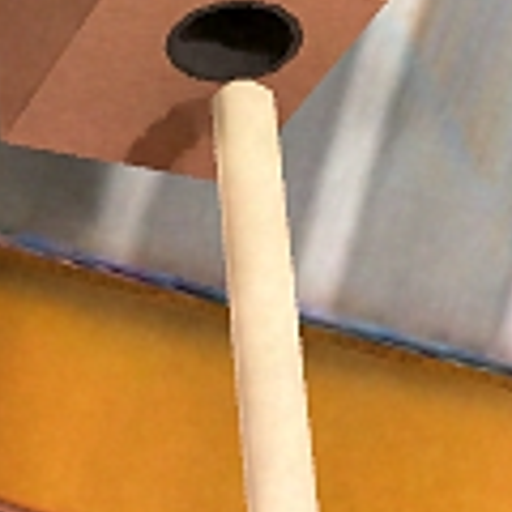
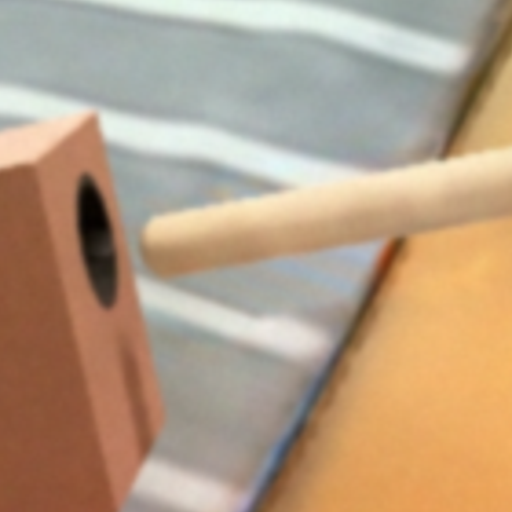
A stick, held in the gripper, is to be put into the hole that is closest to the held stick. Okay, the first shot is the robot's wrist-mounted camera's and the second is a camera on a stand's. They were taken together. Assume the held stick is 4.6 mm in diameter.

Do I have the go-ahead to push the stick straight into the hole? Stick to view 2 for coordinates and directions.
Yes. It's lined up and straight, so guide it straight in.
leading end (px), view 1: (241, 89)
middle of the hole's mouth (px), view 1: (234, 42)
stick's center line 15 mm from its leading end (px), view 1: (258, 261)
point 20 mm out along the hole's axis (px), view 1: (262, 273)
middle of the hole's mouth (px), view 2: (97, 241)
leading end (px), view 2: (144, 250)
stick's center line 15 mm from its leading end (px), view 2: (356, 211)
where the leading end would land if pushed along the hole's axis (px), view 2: (105, 258)
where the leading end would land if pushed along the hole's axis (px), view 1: (237, 57)
